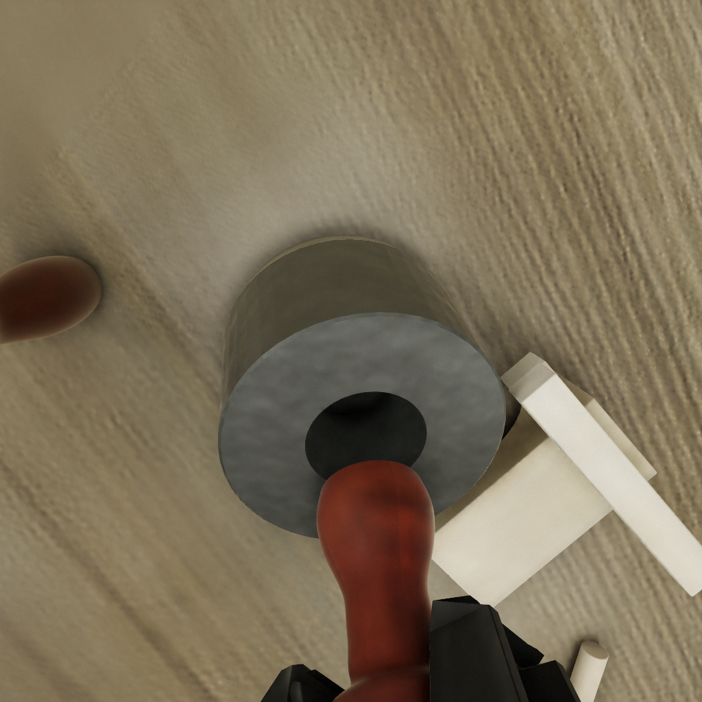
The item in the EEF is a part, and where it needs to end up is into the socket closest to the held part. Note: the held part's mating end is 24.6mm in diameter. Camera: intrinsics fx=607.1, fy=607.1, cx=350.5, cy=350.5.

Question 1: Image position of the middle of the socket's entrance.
(366, 441)
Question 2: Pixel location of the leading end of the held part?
(371, 491)
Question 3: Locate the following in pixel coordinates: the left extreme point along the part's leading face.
(319, 500)
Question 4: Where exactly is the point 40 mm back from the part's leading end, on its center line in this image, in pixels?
(399, 687)
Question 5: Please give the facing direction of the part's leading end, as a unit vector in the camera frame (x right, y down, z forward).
[-0.10, -0.66, 0.75]
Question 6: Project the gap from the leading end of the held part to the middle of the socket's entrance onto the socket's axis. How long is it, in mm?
5.7 mm
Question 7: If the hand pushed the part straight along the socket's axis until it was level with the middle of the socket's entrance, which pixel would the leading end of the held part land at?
(366, 473)
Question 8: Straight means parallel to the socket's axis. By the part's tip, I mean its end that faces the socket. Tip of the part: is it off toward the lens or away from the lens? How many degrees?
Toward the lens, 8°
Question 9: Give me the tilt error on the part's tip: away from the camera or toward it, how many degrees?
Toward the camera, 8°
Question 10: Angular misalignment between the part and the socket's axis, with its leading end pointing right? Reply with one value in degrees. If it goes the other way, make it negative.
5
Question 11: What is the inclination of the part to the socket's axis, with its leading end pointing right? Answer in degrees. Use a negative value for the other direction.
5
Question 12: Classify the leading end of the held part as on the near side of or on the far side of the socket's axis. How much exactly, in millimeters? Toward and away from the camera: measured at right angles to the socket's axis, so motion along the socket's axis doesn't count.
Far side, 9.0 mm
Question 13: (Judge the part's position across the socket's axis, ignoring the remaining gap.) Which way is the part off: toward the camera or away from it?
Away from the camera, 9.0 mm.
